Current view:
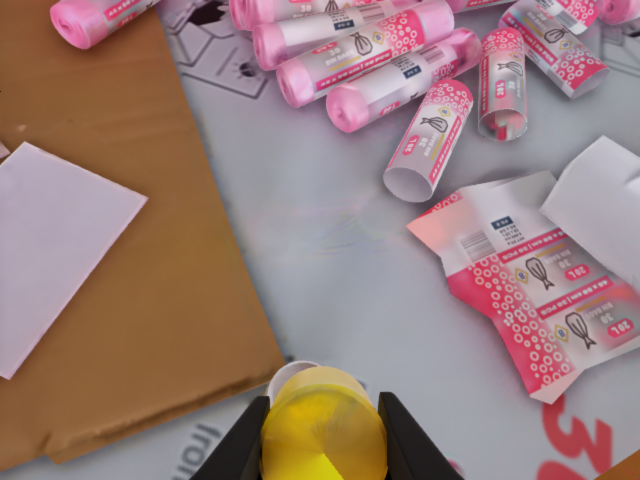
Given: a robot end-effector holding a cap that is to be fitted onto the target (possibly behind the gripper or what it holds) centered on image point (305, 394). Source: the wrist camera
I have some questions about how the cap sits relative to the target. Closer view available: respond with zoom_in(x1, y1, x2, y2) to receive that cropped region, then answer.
zoom_in(230, 260, 450, 480)
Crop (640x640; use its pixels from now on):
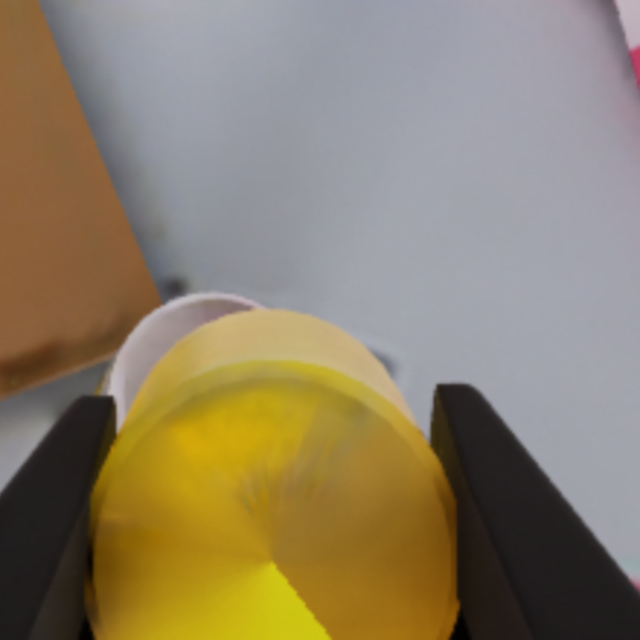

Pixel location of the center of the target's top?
(218, 390)

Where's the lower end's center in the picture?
(268, 460)

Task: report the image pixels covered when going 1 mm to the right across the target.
10.6

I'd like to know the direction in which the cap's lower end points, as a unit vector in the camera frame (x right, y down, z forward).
[0.00, 0.14, 0.99]

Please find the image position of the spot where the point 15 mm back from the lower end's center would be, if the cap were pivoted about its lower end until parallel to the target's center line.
(292, 434)

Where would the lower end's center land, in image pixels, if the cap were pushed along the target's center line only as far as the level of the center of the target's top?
(258, 471)

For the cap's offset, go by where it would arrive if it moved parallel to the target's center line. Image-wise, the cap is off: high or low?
Low

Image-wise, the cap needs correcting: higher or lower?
Higher

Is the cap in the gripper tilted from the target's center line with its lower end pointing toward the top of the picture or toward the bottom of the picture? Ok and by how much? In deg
20 degrees up

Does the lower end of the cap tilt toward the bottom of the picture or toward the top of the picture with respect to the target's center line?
Up

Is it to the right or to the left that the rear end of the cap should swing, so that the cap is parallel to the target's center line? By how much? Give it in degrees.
6 degrees right

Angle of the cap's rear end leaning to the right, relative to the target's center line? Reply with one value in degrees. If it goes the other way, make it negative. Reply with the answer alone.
-6

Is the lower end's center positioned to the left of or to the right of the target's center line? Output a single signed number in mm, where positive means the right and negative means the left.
4

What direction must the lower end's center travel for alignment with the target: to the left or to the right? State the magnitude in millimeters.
4 mm left
